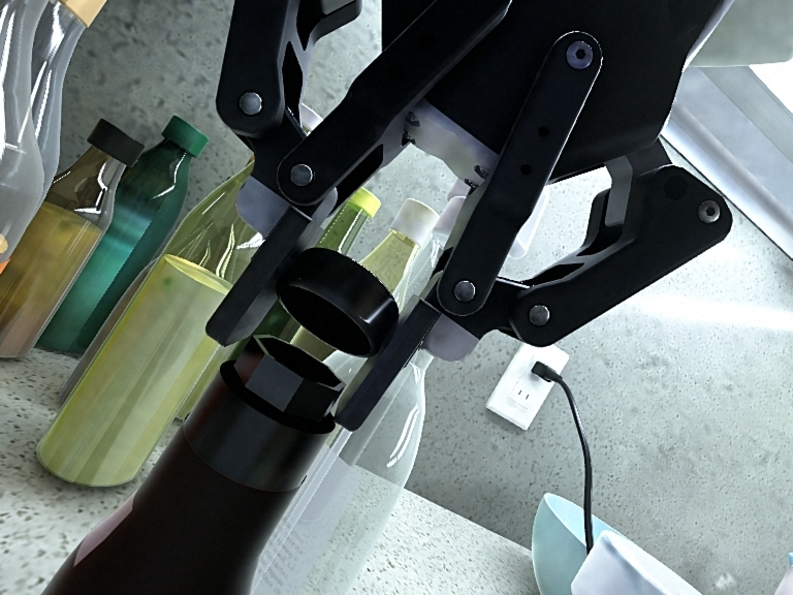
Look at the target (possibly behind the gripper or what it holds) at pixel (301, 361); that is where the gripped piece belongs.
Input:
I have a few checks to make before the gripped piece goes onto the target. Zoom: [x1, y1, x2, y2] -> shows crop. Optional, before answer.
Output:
[230, 200, 460, 430]
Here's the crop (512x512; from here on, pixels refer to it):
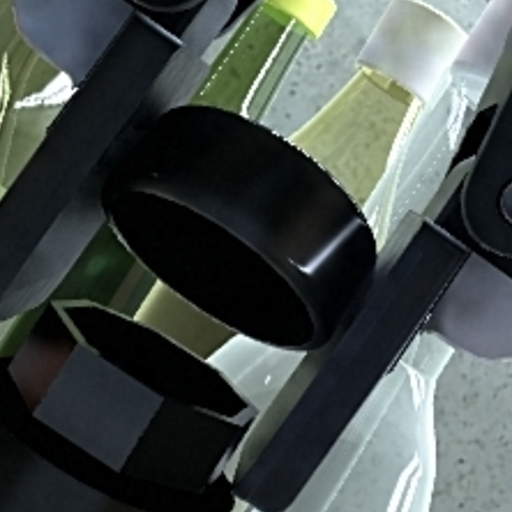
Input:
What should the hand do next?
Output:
Swing the gripped piece's tail end 4 deg to the left and 26 deg toward the viewer, pivoting on its bottom. Shift the gripped piece 2.9 mm toward the viewer. Then slide it straight on.
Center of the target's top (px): (159, 358)
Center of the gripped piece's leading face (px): (210, 273)
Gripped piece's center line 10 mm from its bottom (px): (256, 211)
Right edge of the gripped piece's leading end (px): (321, 351)
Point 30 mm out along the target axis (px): (298, 138)
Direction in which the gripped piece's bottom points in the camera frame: [-0.48, 0.74, -0.47]
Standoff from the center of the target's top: 11.0 mm
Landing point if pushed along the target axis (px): (160, 353)
